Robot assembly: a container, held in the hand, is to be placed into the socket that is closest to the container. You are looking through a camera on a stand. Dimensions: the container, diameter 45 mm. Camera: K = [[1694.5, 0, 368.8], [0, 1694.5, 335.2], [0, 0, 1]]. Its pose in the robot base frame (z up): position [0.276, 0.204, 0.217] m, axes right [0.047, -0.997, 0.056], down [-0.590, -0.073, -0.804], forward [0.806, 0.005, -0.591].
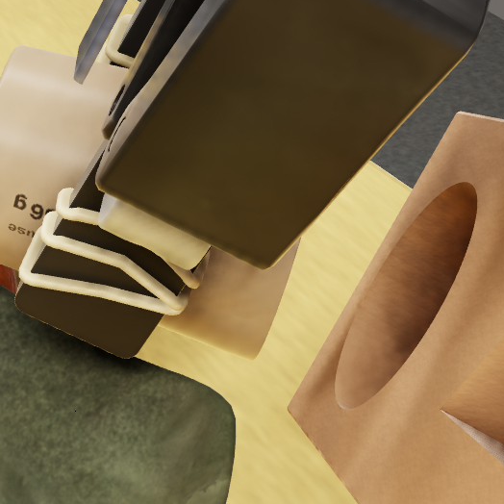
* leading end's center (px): (289, 238)
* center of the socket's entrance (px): (403, 294)
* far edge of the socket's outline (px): (374, 278)
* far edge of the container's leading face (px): (281, 229)
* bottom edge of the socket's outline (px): (340, 406)
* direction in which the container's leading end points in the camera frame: [0.95, 0.28, 0.15]
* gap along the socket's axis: 23 mm
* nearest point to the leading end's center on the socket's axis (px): (294, 232)
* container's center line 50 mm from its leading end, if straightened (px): (34, 93)
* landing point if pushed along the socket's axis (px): (398, 300)

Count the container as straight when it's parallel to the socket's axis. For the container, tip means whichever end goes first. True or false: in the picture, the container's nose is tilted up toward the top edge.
True

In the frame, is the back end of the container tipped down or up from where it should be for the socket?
down

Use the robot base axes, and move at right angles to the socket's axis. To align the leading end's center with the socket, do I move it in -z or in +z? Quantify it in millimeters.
+z, 2 mm

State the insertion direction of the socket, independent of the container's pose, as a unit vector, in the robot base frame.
[-0.02, -0.87, -0.49]

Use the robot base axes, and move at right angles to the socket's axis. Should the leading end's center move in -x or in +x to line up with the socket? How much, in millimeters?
-x, 1 mm

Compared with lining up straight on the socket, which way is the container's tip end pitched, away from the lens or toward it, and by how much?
Toward the lens, 7°

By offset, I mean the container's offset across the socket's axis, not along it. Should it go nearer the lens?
Yes

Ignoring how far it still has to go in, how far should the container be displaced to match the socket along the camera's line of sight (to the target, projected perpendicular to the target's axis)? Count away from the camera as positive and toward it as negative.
-1 mm

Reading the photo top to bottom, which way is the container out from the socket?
Toward the bottom

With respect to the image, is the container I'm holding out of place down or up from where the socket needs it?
down

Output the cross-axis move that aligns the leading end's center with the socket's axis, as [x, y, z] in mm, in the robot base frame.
[-0.5, -0.9, 1.6]
